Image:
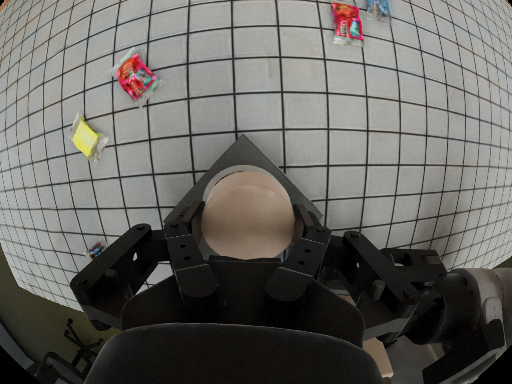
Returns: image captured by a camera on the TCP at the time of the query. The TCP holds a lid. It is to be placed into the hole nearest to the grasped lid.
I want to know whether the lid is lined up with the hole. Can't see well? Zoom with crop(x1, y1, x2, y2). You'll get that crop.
crop(190, 70, 380, 260)
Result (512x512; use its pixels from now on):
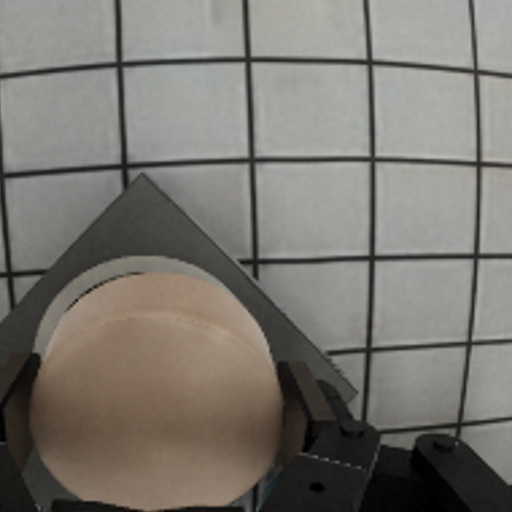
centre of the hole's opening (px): (146, 370)
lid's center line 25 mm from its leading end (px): (156, 431)
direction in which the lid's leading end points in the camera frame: [0.00, -0.45, 0.89]
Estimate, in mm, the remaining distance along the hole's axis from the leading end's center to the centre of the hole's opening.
Hard to tell at this size: roughly 23 to 44 mm. A closer look would help.
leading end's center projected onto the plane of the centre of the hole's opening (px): (160, 345)
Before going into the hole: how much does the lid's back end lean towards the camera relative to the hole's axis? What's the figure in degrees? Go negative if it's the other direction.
-11
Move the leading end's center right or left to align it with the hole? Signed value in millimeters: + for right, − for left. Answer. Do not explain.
-4.0
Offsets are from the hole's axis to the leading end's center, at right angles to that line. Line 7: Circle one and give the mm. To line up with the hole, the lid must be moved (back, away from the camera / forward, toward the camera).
Back, away from the camera, 9.1 mm
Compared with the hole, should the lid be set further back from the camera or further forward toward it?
Further back
